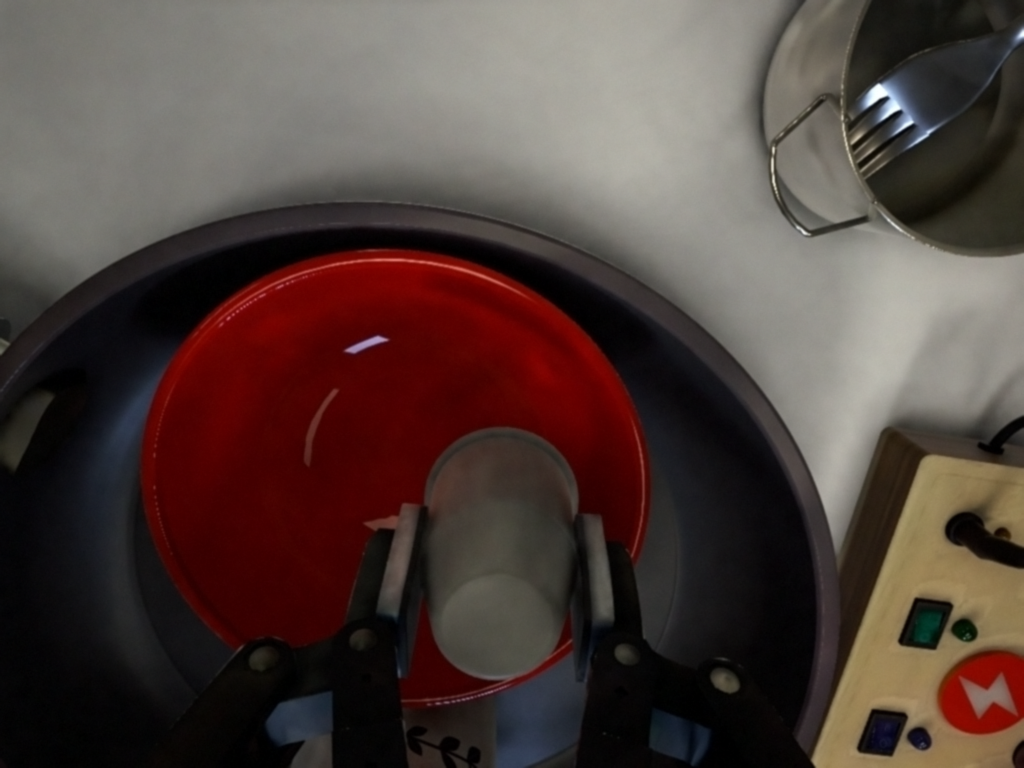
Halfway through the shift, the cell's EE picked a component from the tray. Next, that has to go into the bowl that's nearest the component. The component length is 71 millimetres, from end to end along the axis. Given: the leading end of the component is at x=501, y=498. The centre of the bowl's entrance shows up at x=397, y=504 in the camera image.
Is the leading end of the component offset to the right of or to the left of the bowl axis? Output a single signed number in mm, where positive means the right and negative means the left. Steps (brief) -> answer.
Leading end at x=501, y=498, bowl at x=397, y=504
Gap along the axis ≈ 9.3 mm
Pushed straight in, it lands at x=501, y=485
Its miss has a component of 99.4 px to the right
Scale that way ≈ 3.14 px/mm
Offset = 99.4 / 3.14 = 31.7 mm
Answer: 31.7
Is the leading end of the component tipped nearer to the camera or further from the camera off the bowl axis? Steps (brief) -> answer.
If it were straight, the component would be seen about 27° from end-on
It's seen about 22° from end-on
Its rear end leans 27 - 22 = 5° nearer to the camera, so its leading end points further from the camera
Answer: further
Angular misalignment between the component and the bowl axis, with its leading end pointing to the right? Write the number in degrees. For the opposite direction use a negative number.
2
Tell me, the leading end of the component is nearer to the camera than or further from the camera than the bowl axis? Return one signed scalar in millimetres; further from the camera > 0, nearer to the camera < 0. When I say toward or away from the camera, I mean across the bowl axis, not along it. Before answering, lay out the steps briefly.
Leading end at x=501, y=498, bowl at x=397, y=504
Gap along the axis ≈ 9.3 mm
Pushed straight in, it lands at x=501, y=485
Its miss has a component of 34.7 px nearer to the camera
Scale that way ≈ 2.83 px/mm
Offset = 34.7 / 2.83 = 12.3 mm
Answer: -12.3
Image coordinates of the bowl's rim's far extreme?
x=371, y=697
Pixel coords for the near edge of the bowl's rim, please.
x=430, y=268
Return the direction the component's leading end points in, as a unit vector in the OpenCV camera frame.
[0.00, -0.22, 0.98]
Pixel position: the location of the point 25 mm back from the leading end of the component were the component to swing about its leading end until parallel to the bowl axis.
x=501, y=540
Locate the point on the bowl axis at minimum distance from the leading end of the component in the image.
x=393, y=518
